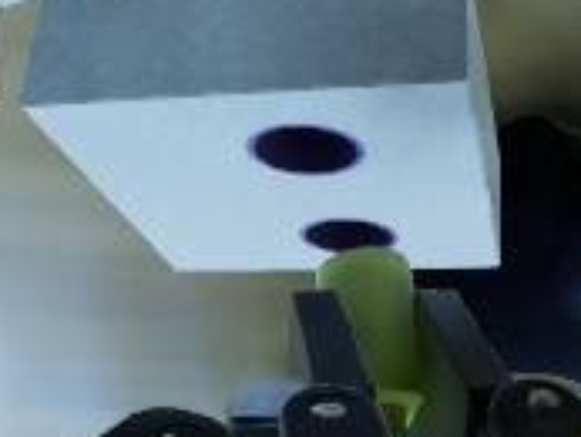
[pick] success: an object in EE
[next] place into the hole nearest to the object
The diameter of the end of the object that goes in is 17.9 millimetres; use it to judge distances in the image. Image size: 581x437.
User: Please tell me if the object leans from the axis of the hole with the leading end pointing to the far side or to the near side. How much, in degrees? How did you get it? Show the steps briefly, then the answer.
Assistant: Leading end at x=363, y=270
10 mm back along its center line: x=368, y=323
If it were straight, that would be at x=360, y=327
The difference has a component of 3.1 px to the near side
At about 1.75 px/mm, that's 3.1 / 1.75 = 1.8 mm
Its rear end leans asin(1.8 / 10) = 10° that way, so its leading end points to the far side
=> far side, 10°
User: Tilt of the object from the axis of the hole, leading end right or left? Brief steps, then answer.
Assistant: Leading end at x=363, y=270
10 mm back along its center line: x=368, y=323
If it were straight, that would be at x=360, y=327
The difference has a component of 7.8 px right
At about 6.04 px/mm, that's 7.8 / 6.04 = 1.3 mm
Its rear end leans asin(1.3 / 10) = 7° that way, so its leading end points left
=> left
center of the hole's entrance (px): x=305, y=151
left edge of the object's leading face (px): x=316, y=272
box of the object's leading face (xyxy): [316, 245, 410, 292]
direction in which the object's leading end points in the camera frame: [0.03, -0.80, 0.60]
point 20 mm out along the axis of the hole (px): x=297, y=256
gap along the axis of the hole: 22.1 mm
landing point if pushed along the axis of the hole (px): x=369, y=152
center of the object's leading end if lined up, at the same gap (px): x=296, y=268
